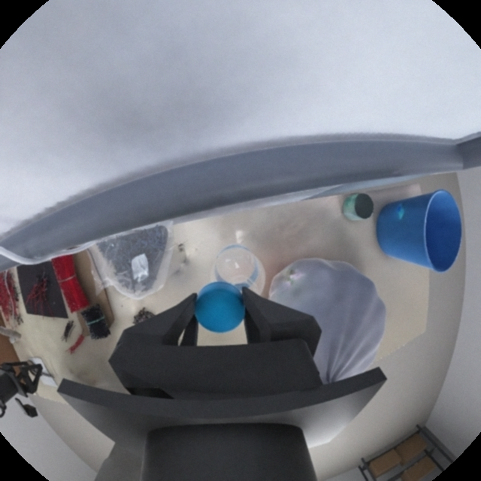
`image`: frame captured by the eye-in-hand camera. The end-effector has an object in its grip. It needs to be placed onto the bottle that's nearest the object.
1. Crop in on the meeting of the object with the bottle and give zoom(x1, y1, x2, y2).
zoom(150, 240, 290, 380)
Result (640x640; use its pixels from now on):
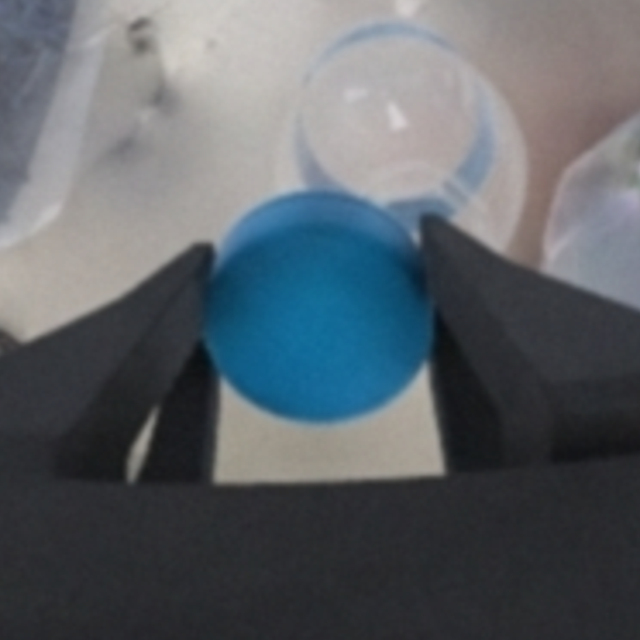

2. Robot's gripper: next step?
Swing the object's back end 6° to the near side, pivoting on its leading end. Shift the object 16.6 mm right and 7.0 mm to the far side. Then slide it straight on.

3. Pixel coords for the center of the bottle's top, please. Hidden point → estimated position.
x=418, y=257

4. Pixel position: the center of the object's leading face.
x=319, y=288

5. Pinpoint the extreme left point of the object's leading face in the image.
x=212, y=292

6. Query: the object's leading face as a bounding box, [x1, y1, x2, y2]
[212, 188, 428, 379]

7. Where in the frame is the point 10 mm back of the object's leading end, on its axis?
x=318, y=319

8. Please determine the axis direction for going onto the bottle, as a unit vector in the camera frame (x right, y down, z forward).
[-0.06, -0.06, 1.00]

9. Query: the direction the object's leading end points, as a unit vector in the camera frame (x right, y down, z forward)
[-0.06, -0.16, 0.99]

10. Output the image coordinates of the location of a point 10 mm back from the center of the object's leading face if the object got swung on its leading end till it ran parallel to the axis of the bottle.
x=317, y=313

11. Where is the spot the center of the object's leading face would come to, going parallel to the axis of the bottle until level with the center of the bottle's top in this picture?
x=326, y=226

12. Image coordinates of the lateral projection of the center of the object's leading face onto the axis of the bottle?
x=431, y=325

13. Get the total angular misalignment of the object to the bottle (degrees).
6
